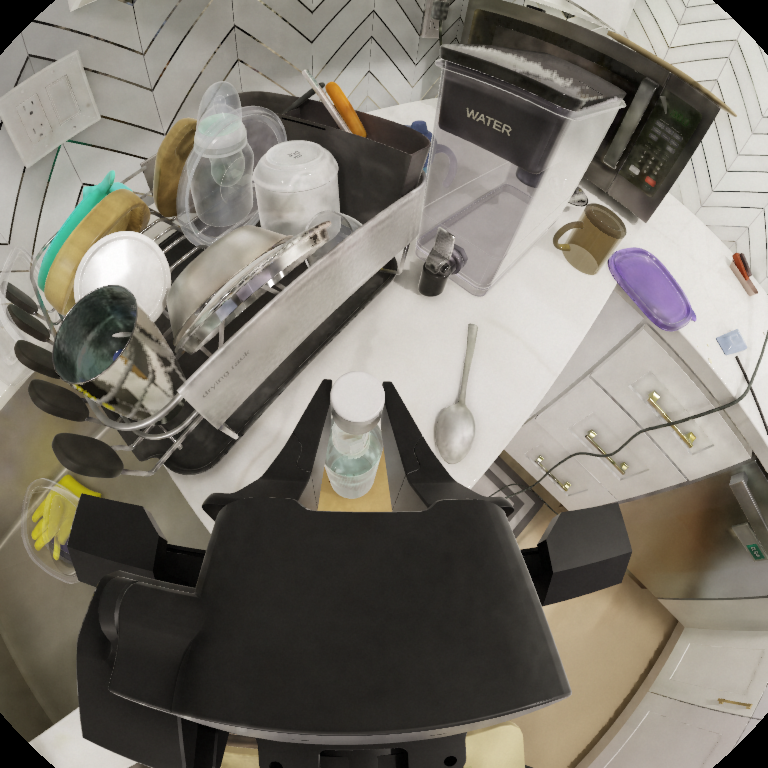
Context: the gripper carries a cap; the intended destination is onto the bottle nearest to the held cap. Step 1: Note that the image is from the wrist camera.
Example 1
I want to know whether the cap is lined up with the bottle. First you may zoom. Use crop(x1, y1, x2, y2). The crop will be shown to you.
crop(300, 360, 400, 460)
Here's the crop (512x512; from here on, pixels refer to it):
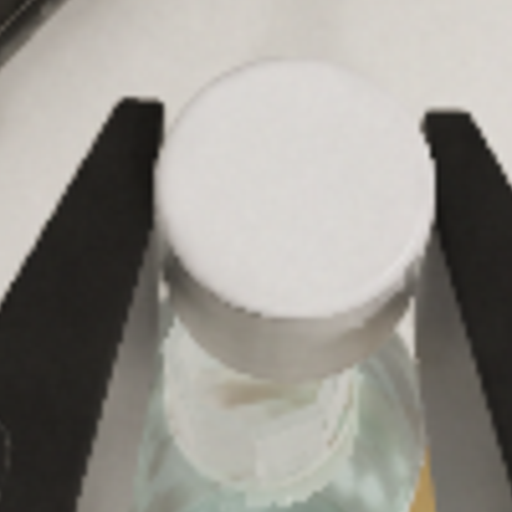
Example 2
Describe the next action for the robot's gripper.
Swing the cap's top 4° farther from the camera, pivoting on its lower end. Shift the cap 0.30 cm left and 0.50 cm closer to the camera. Then slide it straight on.
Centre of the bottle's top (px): (257, 349)
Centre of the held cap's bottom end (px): (290, 260)
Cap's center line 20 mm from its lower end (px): (295, 185)
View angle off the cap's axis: 17°
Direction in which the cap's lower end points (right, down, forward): [-0.09, 0.37, 0.92]
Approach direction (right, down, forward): [-0.08, 0.43, 0.90]
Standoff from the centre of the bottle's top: 1.04 cm
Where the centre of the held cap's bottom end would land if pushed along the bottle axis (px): (289, 298)
